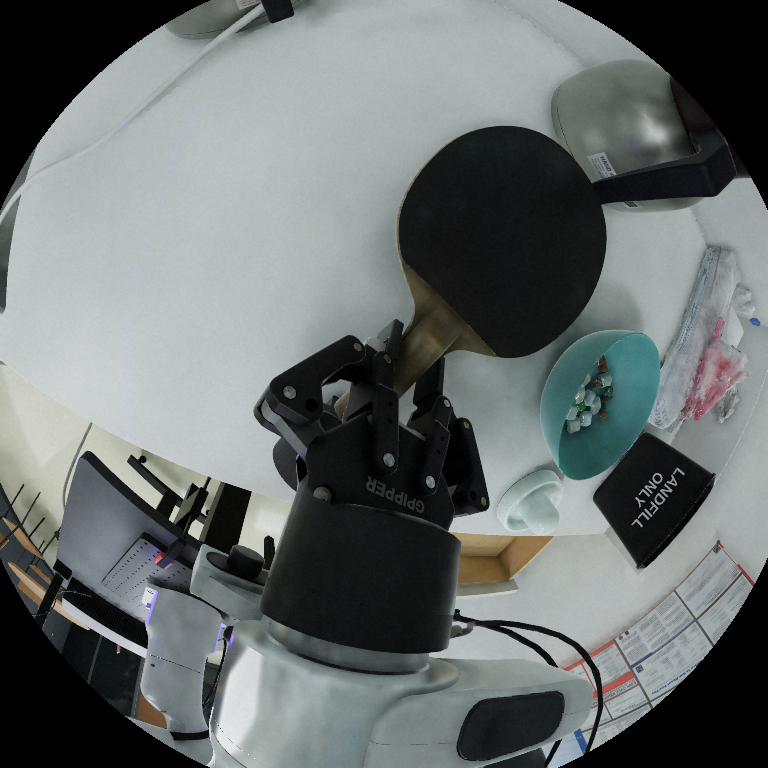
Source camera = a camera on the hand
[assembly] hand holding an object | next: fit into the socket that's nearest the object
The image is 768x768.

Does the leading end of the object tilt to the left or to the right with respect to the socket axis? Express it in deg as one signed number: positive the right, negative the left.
0
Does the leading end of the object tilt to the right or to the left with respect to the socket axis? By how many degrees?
0°
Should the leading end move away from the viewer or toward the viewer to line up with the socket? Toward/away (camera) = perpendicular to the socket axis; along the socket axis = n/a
toward
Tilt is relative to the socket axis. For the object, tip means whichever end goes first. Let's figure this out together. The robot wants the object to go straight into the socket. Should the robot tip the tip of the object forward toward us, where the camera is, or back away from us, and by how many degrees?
Forward toward us, 4 degrees.
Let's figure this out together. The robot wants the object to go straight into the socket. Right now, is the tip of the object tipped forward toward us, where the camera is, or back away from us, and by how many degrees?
Back away from us, 4 degrees.
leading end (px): (351, 419)
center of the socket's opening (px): (341, 431)
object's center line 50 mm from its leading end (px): (399, 368)
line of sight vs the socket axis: 66°
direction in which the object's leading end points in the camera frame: [-0.66, 0.71, 0.26]
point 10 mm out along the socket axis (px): (350, 422)
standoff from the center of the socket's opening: 9.7 mm
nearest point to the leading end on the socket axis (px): (349, 422)
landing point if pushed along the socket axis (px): (343, 428)
